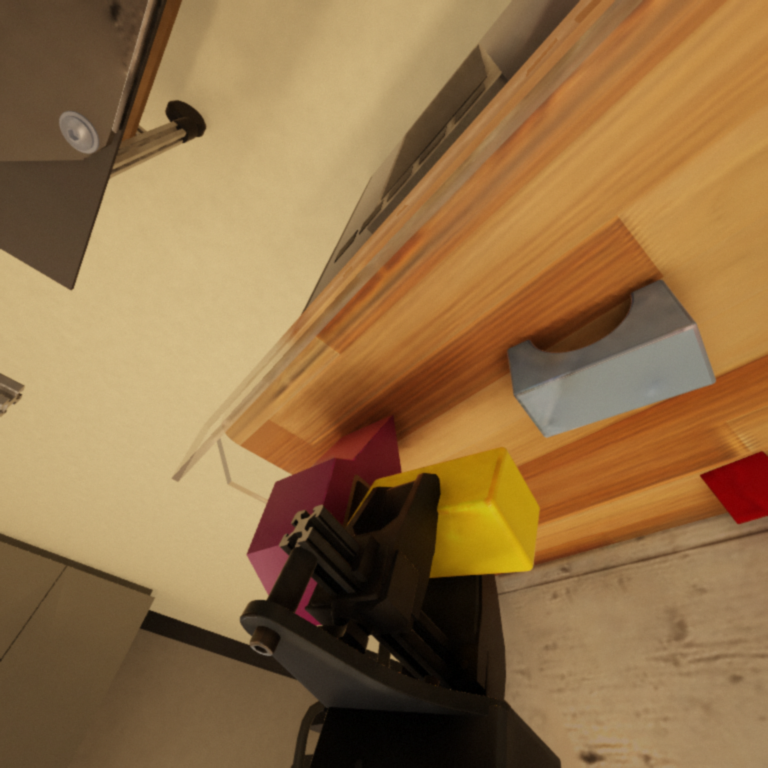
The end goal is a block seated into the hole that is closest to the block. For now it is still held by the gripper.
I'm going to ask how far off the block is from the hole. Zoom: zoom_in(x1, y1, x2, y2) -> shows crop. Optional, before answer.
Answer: zoom_in(260, 380, 560, 680)
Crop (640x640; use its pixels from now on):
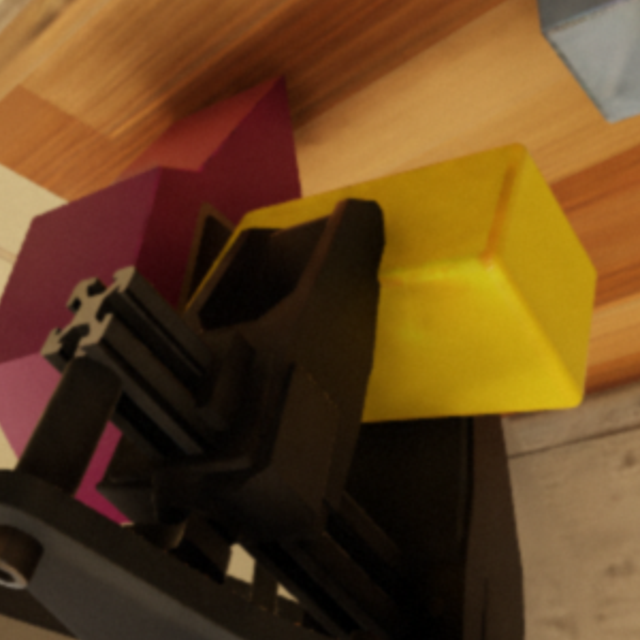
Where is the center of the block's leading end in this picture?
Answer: [252, 316]
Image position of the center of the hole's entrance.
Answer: [243, 319]
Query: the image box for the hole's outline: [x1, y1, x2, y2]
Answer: [173, 211, 298, 433]
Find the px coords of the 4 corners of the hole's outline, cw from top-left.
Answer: [207, 211], [298, 287], [280, 433], [173, 360]
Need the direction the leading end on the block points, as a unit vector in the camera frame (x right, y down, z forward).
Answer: [-0.76, 0.33, 0.56]
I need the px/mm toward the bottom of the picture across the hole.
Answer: 5.5
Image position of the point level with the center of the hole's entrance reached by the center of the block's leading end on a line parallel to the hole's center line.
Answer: [243, 318]
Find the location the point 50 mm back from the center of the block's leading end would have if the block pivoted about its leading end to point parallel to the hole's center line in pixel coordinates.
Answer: [490, 251]
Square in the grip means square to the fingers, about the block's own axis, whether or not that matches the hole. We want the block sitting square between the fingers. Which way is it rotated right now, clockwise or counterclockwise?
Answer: Right now it's rotated clockwise, by 8°.
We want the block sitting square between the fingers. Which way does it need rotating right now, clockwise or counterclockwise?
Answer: It needs rotating counterclockwise, by 8°.
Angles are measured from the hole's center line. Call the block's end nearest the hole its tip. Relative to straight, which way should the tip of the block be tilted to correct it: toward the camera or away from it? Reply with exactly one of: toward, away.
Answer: toward
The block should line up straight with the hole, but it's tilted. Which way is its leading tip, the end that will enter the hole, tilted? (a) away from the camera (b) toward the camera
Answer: a
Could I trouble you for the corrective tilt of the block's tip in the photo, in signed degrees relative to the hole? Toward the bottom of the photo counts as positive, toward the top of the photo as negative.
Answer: +4°
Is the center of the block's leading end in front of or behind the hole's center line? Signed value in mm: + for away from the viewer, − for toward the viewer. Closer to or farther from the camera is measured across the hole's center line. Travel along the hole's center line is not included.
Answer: 0.1
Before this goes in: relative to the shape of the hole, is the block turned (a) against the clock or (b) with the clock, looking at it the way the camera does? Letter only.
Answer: b
